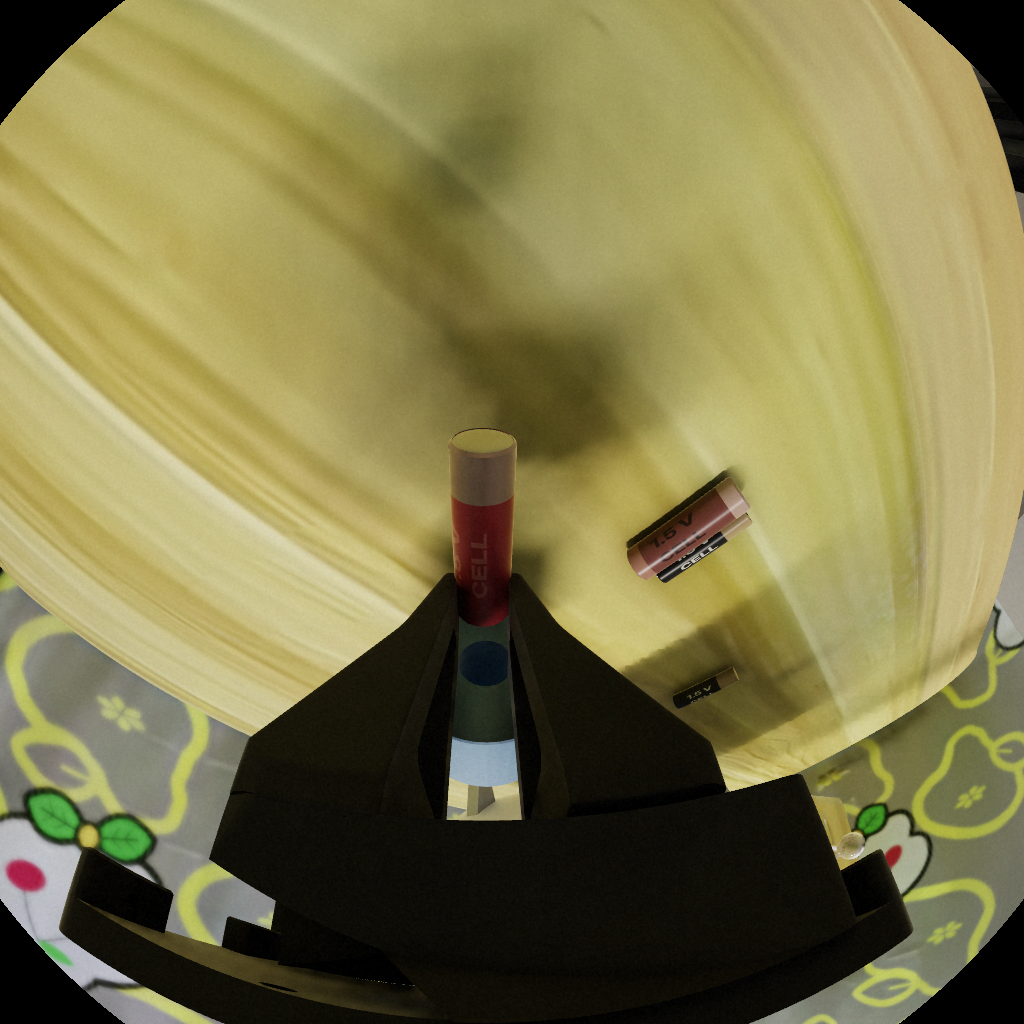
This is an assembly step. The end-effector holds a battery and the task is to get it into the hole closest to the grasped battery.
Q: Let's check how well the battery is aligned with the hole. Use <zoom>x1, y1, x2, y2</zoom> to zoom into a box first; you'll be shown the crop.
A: <zoom>270, 400, 620, 750</zoom>
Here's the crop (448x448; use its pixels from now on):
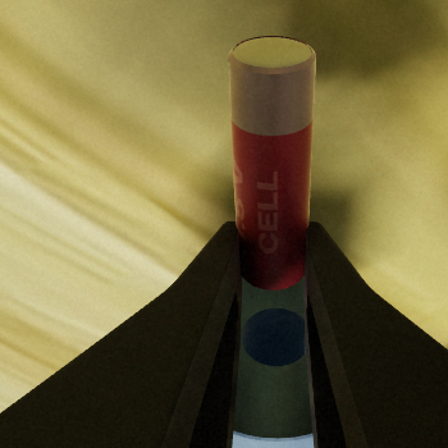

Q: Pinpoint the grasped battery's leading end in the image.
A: [272, 270]

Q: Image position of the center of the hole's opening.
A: [276, 336]

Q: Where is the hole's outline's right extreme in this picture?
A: [311, 336]

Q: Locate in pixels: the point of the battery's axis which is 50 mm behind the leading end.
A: [272, 53]

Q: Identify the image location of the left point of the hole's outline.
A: [241, 336]

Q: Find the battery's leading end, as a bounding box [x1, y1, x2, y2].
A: [240, 248, 305, 295]

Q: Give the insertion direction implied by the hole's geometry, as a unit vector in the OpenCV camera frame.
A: [-0.04, 0.78, 0.63]

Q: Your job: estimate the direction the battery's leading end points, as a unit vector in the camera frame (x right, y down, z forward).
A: [-0.04, 0.84, 0.55]

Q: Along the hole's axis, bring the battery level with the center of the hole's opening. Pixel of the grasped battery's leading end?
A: [273, 329]

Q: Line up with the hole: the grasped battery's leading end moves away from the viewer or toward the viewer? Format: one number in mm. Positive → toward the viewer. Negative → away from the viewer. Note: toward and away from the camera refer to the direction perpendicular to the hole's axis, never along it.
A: 2

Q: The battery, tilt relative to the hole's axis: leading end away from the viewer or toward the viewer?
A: Toward

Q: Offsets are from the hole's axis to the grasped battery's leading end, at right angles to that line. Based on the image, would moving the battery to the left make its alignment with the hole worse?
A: Yes
